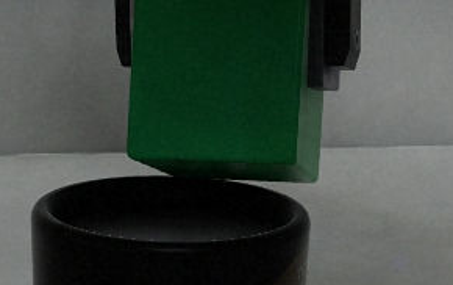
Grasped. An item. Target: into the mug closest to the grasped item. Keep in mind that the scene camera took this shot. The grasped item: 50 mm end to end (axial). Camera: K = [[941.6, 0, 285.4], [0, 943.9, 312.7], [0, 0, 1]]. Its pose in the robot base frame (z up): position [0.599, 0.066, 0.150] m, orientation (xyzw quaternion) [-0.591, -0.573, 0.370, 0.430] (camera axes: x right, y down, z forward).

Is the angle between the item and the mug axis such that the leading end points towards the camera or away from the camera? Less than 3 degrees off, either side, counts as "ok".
Towards
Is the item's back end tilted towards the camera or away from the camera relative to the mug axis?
Away
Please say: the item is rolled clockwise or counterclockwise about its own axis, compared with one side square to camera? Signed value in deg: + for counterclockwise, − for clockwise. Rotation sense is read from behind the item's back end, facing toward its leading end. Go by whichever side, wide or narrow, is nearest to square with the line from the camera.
-14
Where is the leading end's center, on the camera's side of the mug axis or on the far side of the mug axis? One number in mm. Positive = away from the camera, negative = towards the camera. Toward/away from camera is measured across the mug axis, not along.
-5
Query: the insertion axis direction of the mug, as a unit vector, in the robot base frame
[0.00, 0.00, -1.00]
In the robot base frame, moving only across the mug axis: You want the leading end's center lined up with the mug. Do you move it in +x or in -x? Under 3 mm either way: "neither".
-x
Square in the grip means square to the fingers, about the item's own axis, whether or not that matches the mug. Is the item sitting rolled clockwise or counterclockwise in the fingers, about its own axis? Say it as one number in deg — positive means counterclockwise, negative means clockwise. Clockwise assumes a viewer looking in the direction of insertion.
6
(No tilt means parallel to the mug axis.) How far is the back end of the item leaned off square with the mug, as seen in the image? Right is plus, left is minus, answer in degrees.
2°
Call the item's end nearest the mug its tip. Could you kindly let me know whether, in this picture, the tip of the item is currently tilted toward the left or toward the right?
The tip is tilted toward the left.
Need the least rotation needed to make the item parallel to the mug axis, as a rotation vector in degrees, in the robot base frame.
[2, 19, 0]
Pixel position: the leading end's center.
(228,172)
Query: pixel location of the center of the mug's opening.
(173,204)
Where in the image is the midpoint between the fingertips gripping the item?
(234,99)
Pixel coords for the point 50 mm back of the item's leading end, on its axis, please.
(237,7)
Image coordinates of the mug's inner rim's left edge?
(47,200)
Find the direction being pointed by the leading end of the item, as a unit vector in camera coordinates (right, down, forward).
[-0.06, 1.00, 0.04]
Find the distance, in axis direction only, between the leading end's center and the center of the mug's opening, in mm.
12 mm
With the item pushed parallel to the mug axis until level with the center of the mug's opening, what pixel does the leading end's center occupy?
(226,210)
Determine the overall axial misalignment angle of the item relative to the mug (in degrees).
19 degrees
